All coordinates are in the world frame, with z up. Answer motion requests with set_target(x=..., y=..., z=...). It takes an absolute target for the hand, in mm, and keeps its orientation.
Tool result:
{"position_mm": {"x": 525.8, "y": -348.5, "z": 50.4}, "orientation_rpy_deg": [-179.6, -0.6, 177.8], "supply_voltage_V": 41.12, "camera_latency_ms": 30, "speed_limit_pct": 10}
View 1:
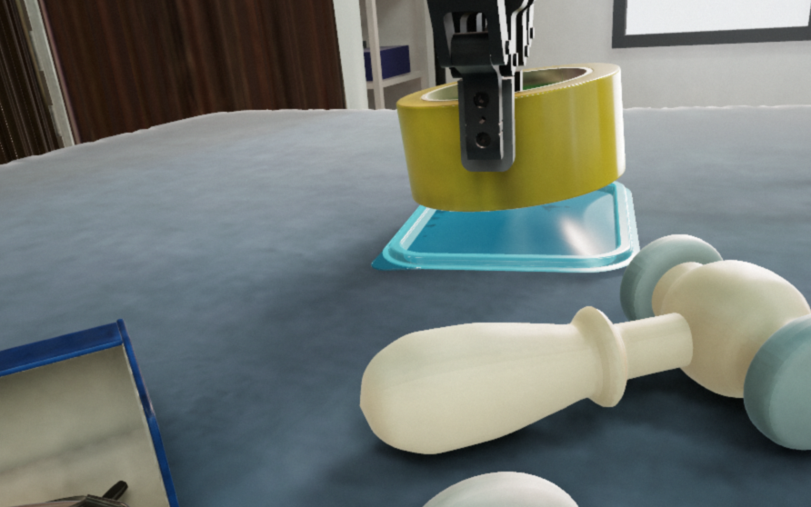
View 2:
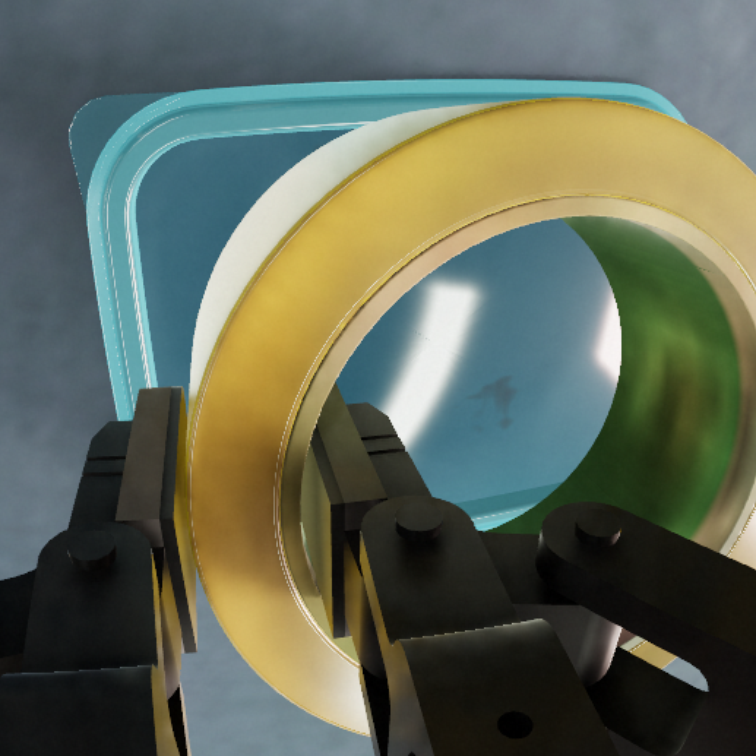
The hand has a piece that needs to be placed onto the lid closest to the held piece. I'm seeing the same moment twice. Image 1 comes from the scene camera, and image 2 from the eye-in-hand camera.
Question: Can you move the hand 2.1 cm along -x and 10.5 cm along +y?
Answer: set_target(x=504.8, y=-243.5, z=50.4)

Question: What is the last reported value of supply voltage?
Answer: 41.12 V
